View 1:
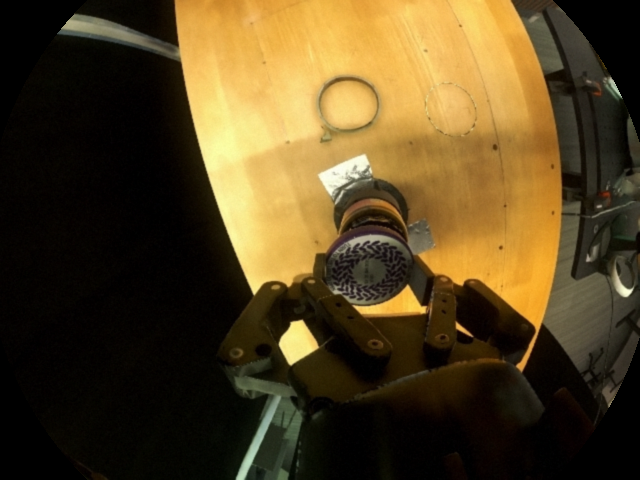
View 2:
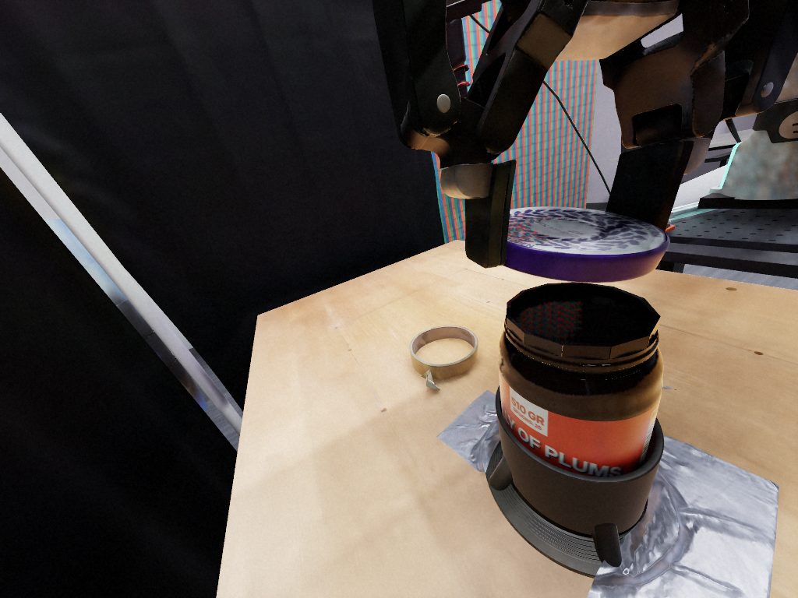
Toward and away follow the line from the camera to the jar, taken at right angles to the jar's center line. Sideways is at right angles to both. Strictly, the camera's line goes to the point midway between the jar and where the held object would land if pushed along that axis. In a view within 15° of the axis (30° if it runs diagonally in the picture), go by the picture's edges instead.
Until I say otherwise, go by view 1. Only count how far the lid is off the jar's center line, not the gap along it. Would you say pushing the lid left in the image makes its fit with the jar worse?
Yes
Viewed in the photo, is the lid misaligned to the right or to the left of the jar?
Left
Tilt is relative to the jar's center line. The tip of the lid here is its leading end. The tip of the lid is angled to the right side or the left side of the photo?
It is angled to the left side.
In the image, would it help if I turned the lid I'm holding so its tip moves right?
Yes
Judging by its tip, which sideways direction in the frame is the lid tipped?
Left
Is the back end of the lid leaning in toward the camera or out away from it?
away
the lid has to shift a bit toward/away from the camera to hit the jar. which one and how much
away, 4.6 mm
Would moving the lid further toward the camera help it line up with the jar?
No
